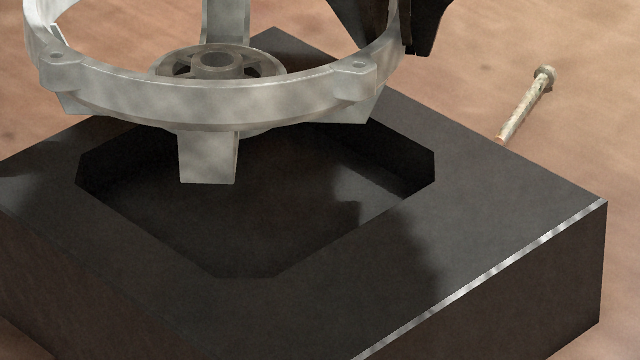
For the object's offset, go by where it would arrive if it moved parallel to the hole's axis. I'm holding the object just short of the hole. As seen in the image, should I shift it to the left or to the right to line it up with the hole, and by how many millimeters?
To the right, 8.1 mm
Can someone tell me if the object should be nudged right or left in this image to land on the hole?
It should be nudged right.
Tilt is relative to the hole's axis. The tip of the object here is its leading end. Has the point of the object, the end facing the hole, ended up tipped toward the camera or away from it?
Toward the camera
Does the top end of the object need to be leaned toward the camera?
Yes
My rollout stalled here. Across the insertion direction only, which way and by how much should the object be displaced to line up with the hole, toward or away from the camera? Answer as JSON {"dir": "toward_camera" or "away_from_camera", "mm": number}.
{"dir": "toward_camera", "mm": 10.4}
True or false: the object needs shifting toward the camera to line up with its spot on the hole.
True
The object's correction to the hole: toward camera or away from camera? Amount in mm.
Toward camera, 10.4 mm.
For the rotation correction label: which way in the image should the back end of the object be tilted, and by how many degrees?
Left, 4°
